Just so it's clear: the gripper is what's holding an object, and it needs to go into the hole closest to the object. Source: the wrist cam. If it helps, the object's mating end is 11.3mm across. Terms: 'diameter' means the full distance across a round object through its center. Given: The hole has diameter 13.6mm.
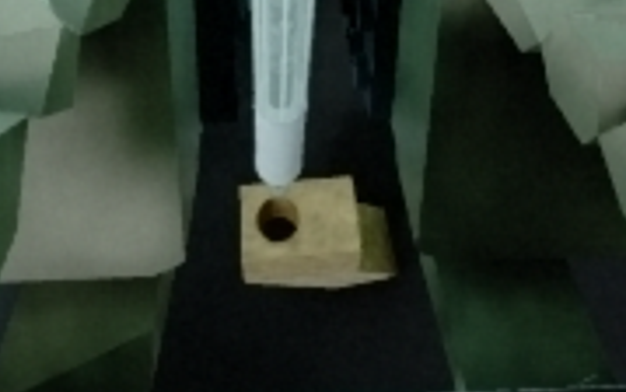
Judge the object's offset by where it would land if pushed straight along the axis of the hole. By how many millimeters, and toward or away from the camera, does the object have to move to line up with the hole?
2 mm away from the camera.
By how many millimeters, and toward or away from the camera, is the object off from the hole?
2 mm toward the camera.
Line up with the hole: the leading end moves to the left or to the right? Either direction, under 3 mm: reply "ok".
ok
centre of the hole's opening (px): (277, 218)
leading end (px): (278, 188)
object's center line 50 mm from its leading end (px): (280, 108)
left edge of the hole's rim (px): (256, 220)
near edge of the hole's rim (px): (278, 242)
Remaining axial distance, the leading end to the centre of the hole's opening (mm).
Hard to tell at this size: roughly 17 to 41 mm. A closer look would settle it.
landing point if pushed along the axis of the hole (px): (279, 227)
